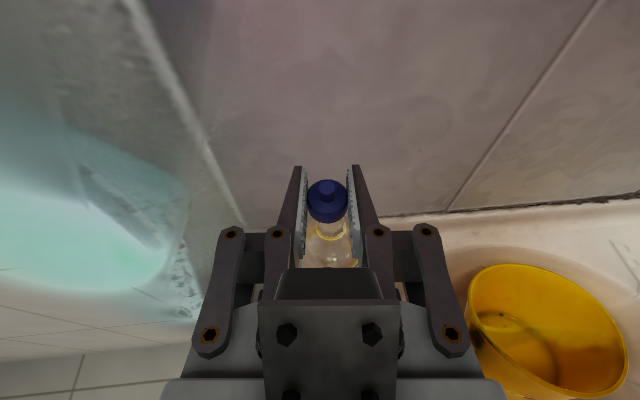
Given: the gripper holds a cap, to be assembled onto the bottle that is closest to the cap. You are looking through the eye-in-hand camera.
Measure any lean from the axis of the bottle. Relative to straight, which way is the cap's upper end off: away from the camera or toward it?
Its upper end is off toward the camera.
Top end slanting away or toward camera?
toward
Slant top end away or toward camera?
away
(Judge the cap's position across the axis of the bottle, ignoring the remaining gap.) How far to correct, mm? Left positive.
-2.3 mm
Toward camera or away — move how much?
3.1 mm away from the camera.
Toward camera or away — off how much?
3.1 mm toward the camera.
